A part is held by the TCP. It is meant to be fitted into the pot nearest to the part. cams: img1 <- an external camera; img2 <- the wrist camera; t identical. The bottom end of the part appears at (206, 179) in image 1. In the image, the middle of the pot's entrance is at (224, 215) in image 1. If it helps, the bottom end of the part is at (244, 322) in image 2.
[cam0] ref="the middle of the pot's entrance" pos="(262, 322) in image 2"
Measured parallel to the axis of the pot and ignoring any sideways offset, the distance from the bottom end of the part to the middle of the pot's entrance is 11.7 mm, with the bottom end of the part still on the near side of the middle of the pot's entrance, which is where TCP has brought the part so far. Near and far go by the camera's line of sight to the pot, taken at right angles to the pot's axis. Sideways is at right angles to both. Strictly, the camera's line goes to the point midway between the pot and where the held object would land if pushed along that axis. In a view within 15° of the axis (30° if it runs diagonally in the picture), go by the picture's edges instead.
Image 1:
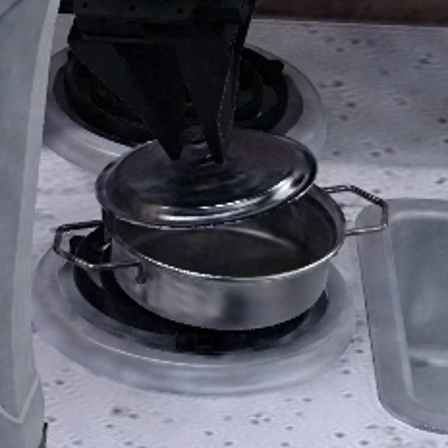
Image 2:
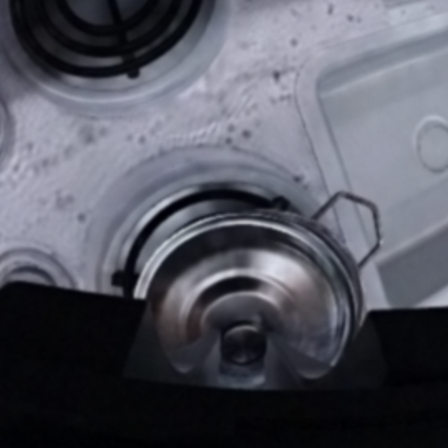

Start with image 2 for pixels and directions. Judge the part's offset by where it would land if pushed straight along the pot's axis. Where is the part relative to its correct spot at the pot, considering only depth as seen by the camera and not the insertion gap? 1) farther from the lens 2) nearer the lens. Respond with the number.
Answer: 2

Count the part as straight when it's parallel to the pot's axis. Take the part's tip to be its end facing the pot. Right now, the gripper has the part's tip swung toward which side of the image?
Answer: Right

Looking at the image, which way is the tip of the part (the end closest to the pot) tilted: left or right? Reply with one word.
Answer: right

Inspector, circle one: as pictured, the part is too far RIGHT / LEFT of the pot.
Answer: Left

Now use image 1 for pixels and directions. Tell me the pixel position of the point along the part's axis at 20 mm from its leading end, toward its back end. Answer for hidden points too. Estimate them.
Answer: (200, 135)

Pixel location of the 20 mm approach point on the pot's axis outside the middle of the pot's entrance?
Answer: (228, 172)

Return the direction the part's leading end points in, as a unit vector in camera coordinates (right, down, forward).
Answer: [0.14, 0.90, 0.42]

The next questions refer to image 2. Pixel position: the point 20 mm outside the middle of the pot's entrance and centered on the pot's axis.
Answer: (274, 340)

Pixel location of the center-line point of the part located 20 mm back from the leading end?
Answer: (243, 343)

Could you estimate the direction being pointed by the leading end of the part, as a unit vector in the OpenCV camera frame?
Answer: [0.02, 0.03, 1.00]

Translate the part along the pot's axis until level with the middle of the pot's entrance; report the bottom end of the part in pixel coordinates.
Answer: (238, 312)

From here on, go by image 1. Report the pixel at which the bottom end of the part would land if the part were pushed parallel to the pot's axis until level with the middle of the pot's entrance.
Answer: (203, 204)

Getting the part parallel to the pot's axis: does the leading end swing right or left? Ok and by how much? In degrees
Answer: Left, 11 degrees

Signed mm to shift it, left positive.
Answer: -8.6 mm

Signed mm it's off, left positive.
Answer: 8.6 mm
